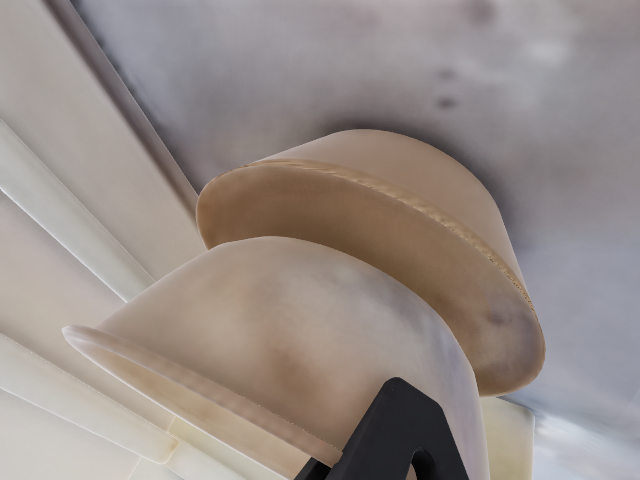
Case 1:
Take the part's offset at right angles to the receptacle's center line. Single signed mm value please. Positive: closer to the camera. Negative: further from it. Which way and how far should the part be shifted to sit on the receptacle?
12.8
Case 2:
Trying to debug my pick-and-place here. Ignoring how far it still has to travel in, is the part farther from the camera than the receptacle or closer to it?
Farther
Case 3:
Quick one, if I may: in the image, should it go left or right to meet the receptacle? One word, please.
right
